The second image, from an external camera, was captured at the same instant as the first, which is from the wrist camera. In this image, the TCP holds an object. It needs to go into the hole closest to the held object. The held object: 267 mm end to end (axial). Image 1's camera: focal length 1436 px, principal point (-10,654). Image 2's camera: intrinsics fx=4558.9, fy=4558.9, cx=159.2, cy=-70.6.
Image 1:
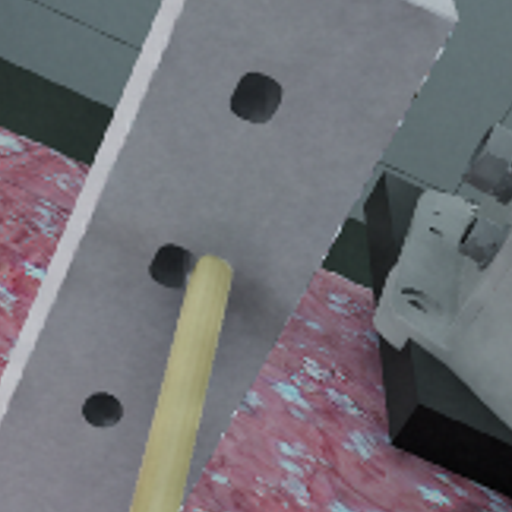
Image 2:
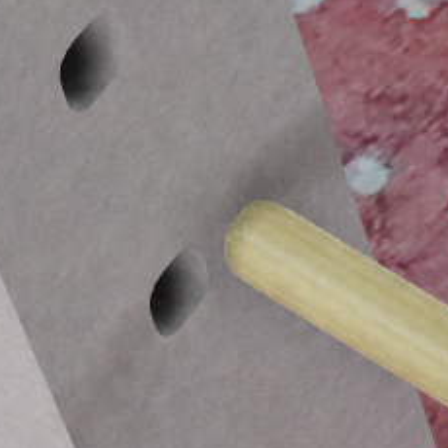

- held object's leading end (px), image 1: (213,265)
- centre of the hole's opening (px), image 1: (173,266)
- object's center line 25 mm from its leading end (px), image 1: (190,360)
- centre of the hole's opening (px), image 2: (179,290)
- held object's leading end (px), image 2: (234,225)
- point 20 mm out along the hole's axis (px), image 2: (360,372)
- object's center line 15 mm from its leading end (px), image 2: (374,311)
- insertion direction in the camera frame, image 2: [-0.78, -0.31, 0.54]
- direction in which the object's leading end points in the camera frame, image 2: [-0.81, -0.48, 0.33]
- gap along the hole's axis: 3.2 mm
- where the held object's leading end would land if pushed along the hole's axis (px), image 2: (206,213)
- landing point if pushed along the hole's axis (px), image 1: (214,258)
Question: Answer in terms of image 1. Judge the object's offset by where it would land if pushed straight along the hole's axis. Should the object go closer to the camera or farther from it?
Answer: Farther
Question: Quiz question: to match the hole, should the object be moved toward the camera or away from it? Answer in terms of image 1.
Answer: Away from it
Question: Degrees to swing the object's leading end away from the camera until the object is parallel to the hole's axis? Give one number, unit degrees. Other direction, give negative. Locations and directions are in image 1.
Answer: +15
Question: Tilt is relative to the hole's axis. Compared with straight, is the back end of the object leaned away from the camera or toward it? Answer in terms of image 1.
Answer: Away from the camera
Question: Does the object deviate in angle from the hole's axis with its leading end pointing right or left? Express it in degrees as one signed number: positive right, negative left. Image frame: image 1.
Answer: +5
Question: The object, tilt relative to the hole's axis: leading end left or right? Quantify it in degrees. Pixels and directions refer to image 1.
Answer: 5° right
